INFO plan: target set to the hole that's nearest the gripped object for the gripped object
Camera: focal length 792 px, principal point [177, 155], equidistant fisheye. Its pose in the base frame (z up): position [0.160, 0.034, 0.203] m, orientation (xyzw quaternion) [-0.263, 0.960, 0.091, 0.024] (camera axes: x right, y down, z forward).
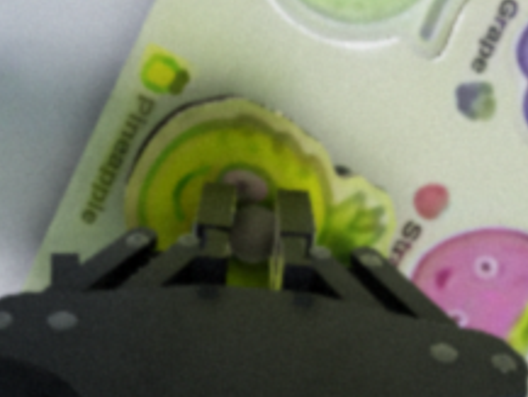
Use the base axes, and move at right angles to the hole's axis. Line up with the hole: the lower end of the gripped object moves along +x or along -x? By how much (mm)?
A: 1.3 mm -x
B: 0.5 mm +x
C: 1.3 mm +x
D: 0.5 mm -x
C
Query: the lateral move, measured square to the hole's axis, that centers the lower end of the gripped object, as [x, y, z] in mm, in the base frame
[1.3, 2.4, 0.0]
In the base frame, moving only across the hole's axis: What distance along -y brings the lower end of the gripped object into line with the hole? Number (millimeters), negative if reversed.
-2.4
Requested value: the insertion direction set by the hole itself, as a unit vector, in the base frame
[0.00, 0.00, -1.00]
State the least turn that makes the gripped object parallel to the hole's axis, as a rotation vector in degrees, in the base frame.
[4, 2, 0]
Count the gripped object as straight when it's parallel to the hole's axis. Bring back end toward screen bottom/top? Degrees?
Toward screen top, 4°
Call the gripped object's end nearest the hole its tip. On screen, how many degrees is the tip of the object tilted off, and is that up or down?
4°, up
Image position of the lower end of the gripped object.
[259, 218]
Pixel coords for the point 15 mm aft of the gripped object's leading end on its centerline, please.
[260, 240]
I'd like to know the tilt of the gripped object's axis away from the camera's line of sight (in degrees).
18°
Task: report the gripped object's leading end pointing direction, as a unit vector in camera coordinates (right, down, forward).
[0.09, -0.23, 0.97]
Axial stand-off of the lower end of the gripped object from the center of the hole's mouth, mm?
Unclear when looking along the axis: about 9 to 30 mm. A side view would settle it.
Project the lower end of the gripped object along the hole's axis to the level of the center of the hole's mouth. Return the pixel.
[259, 206]
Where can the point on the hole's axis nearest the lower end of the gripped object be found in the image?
[249, 224]
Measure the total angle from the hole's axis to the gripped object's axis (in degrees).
4°
